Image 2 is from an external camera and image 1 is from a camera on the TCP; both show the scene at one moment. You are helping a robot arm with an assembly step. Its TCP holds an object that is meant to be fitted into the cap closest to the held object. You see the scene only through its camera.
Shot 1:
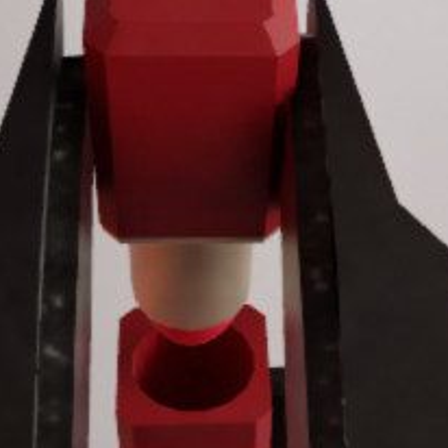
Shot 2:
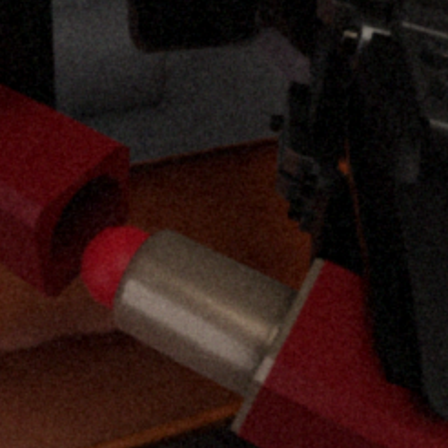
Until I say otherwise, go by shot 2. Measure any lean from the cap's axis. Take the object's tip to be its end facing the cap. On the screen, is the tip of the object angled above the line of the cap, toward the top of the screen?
No

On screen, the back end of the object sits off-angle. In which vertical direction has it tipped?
Up

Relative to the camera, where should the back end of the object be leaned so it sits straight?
Toward the camera

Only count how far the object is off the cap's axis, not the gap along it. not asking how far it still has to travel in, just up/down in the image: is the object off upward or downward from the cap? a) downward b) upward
a

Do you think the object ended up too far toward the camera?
Yes

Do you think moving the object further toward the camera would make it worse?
Yes

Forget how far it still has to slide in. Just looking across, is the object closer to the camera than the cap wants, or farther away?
closer
